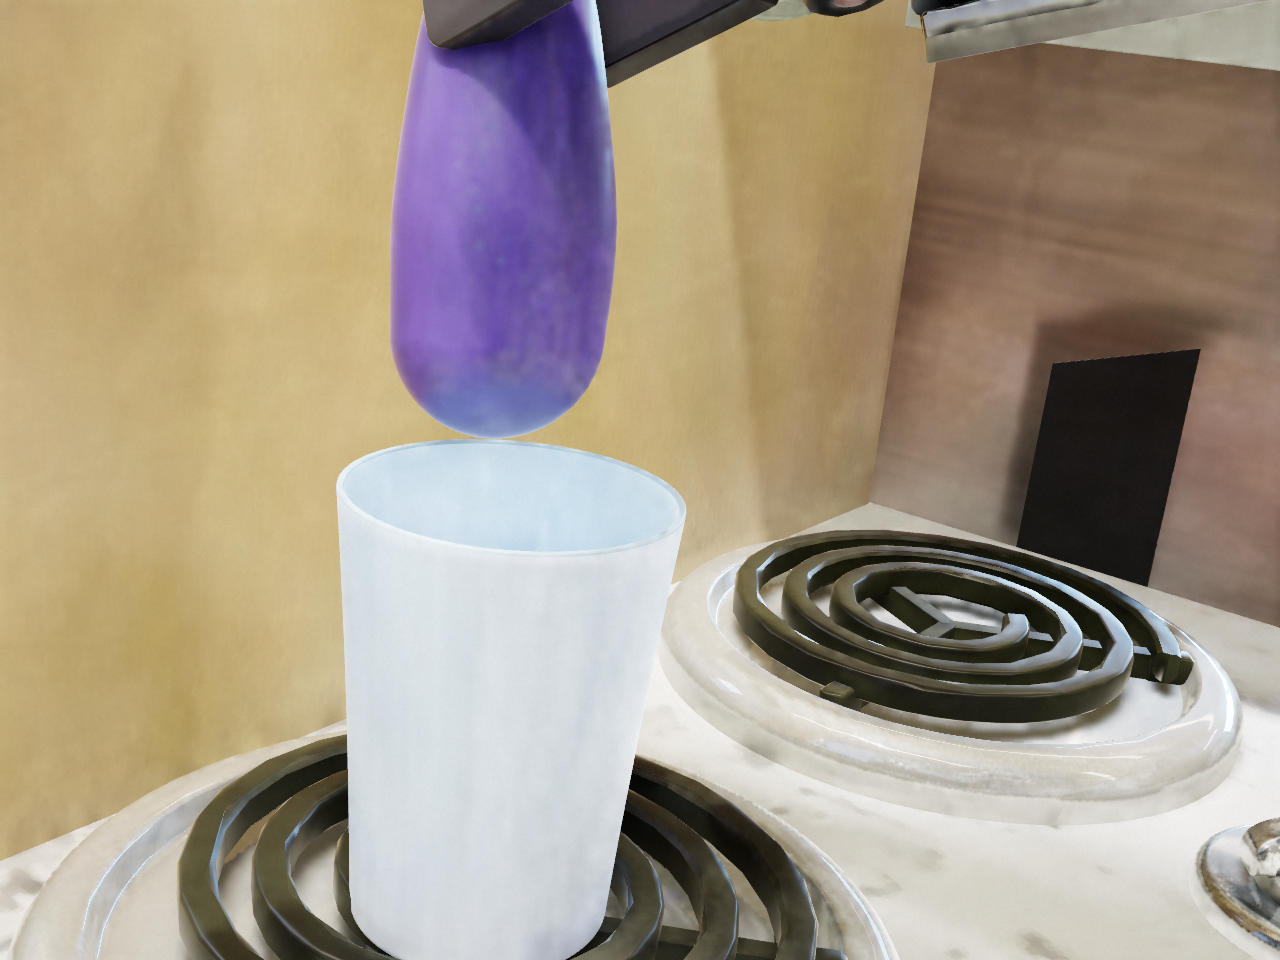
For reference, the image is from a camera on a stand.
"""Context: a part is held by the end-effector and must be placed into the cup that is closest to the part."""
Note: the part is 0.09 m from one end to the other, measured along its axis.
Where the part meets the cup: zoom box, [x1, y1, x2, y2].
[130, 30, 830, 730]
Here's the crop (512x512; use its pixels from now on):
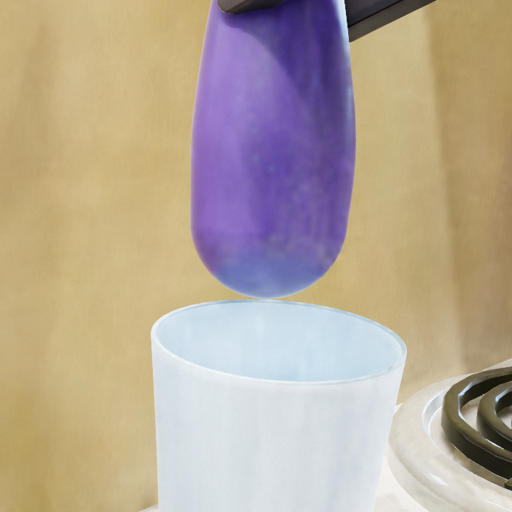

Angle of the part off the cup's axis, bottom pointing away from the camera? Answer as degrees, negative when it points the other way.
-11.4

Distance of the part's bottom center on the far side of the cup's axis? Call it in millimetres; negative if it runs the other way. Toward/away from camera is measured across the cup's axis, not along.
+7.9

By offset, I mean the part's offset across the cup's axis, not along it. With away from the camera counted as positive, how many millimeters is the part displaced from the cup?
7.9 mm
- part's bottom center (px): (265, 298)
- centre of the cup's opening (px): (280, 337)
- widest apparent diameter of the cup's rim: 245 px
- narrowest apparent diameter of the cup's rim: 77 px
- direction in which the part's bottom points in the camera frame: [-0.04, 0.99, 0.11]
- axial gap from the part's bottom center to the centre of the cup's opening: 5.0 mm
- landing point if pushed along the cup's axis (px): (263, 322)
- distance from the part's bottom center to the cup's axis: 8.7 mm
